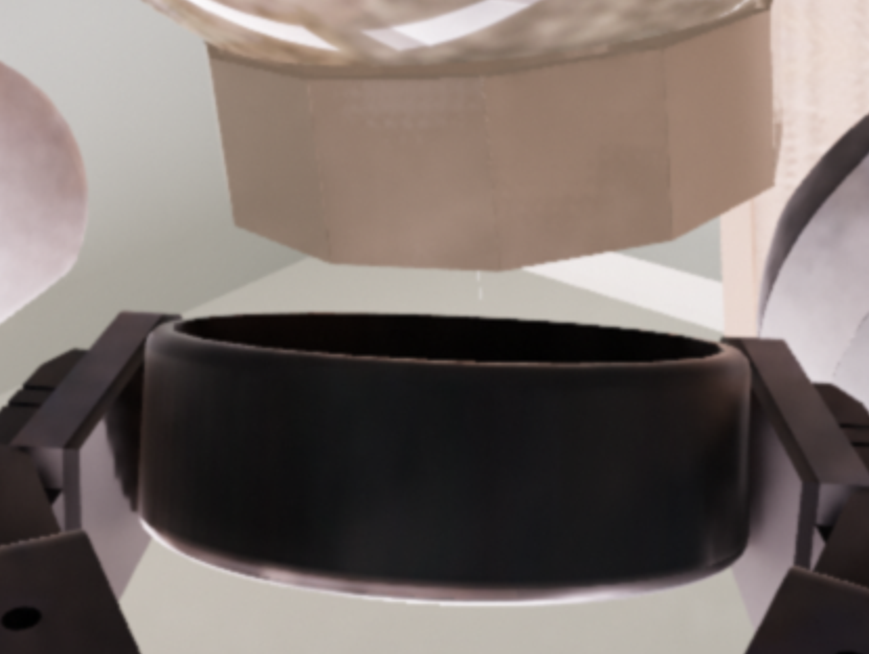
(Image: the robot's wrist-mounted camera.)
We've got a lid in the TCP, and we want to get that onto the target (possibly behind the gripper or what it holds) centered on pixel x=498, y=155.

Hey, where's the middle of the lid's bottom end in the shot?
(445, 333)
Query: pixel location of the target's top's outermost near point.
(518, 270)
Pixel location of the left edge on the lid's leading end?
(156, 321)
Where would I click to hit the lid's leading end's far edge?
(437, 314)
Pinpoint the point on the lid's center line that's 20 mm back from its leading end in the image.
(439, 518)
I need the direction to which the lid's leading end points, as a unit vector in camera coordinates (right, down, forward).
[0.04, -0.99, 0.10]
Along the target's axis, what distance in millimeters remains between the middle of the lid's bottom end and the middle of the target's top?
20.7 mm
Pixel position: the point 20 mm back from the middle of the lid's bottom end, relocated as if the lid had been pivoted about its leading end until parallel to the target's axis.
(461, 489)
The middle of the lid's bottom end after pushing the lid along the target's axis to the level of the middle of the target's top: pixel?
(427, 158)
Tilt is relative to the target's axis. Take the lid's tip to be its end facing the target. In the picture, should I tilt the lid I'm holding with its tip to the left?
Yes
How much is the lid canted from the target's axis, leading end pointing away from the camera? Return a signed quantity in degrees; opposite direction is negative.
22.5
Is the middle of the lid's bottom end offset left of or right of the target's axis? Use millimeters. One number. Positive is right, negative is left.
-7.5
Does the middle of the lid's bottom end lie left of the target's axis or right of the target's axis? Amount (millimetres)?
left, 7.5 mm
